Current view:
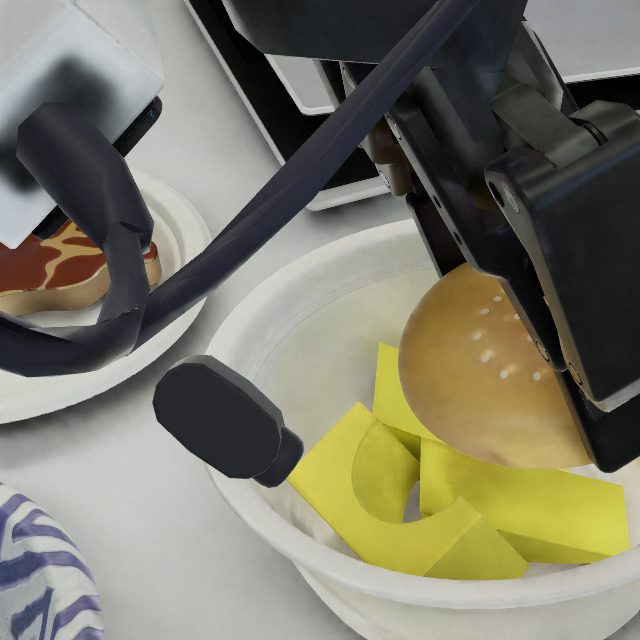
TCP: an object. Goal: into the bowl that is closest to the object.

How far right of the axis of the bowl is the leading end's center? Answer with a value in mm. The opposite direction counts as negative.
18.5
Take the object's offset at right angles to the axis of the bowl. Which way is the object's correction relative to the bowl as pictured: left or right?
Left
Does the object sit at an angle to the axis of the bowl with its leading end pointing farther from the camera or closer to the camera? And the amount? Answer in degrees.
1° farther
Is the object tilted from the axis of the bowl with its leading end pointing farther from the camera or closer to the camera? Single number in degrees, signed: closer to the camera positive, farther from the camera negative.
-1
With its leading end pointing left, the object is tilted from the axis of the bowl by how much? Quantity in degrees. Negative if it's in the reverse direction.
-2
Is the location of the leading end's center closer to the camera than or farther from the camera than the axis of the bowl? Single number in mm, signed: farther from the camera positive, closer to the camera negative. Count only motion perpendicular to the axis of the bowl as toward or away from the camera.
-18.6
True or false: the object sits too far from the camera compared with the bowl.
False
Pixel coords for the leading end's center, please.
[548, 364]
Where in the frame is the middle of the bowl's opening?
[476, 382]
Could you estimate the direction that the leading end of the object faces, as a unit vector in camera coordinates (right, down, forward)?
[0.11, 0.75, 0.65]
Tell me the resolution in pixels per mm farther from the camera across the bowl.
2.5
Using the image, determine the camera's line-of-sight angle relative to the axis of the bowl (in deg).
48
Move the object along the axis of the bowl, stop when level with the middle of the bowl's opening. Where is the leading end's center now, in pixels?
[547, 430]
